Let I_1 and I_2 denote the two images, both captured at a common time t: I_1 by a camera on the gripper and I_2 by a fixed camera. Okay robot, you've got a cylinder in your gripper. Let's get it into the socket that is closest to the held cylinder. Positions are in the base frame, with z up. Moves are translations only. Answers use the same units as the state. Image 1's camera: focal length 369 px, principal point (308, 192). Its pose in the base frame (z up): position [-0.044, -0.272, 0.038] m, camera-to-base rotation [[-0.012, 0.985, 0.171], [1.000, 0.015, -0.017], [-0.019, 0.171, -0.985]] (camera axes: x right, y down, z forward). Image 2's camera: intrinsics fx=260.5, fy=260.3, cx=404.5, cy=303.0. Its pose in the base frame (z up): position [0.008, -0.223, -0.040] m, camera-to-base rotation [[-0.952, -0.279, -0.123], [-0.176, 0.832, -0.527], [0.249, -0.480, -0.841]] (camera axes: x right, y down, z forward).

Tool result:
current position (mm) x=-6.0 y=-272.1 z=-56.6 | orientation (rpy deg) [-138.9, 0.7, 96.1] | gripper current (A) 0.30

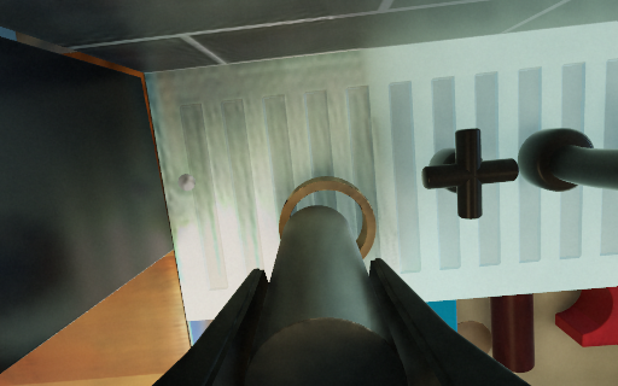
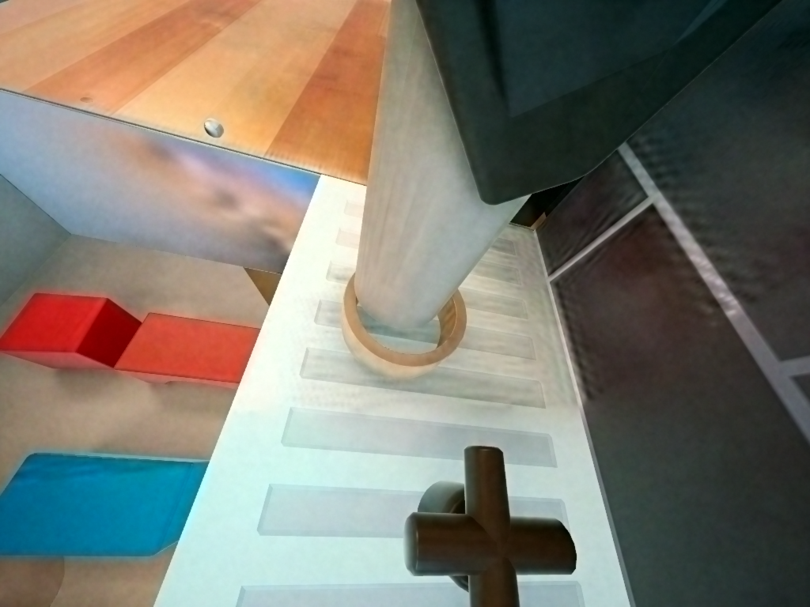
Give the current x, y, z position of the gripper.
x=-6.0 y=-272.1 z=-56.6
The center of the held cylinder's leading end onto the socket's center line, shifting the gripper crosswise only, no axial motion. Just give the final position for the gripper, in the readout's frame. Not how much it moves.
x=-10.0 y=-268.0 z=-56.6
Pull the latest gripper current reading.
0.30 A
